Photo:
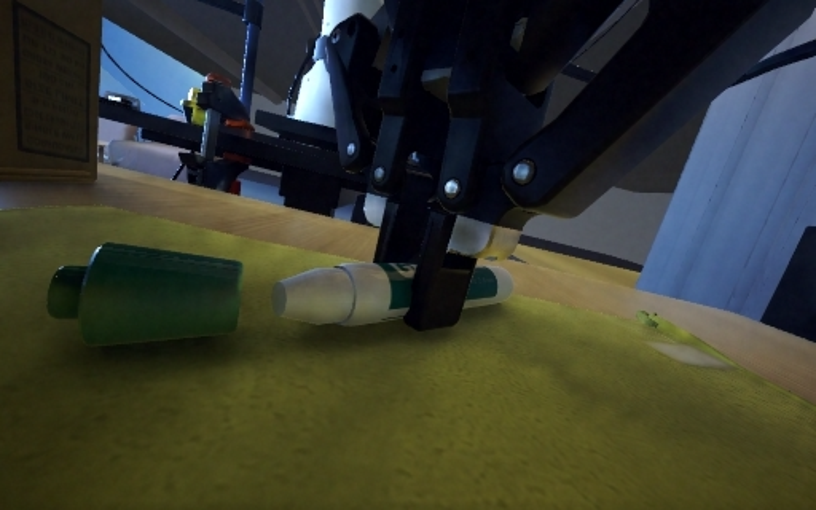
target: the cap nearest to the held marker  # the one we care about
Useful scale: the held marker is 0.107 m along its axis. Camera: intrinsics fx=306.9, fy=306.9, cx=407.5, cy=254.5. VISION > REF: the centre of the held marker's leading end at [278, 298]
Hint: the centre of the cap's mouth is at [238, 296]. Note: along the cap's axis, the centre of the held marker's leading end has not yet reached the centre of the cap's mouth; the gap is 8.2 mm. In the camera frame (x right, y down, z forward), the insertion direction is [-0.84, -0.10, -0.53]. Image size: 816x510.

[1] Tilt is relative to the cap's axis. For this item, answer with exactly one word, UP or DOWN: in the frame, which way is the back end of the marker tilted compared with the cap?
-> UP
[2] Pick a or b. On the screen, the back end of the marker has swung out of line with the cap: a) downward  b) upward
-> b
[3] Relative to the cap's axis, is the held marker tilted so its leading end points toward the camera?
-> yes
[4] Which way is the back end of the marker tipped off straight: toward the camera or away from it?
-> The back end is tipped away from the camera.
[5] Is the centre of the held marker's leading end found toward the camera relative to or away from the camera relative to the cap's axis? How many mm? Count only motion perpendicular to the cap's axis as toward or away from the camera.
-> Unclear from this view: somewhere between 13.0 mm toward and 7.0 mm away. I'd look again from closer, or from another side.
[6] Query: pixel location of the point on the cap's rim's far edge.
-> [235, 296]
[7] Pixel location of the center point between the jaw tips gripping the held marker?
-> [408, 311]
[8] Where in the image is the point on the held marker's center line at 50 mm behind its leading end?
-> [419, 289]
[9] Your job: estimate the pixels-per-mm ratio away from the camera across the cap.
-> 0.3
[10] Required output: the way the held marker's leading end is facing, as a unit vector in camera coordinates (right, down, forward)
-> [-0.69, -0.04, -0.72]
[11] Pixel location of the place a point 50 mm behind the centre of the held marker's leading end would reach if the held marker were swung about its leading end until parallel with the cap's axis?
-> [445, 303]
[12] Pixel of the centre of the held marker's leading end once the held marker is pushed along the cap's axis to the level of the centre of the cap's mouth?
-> [238, 297]
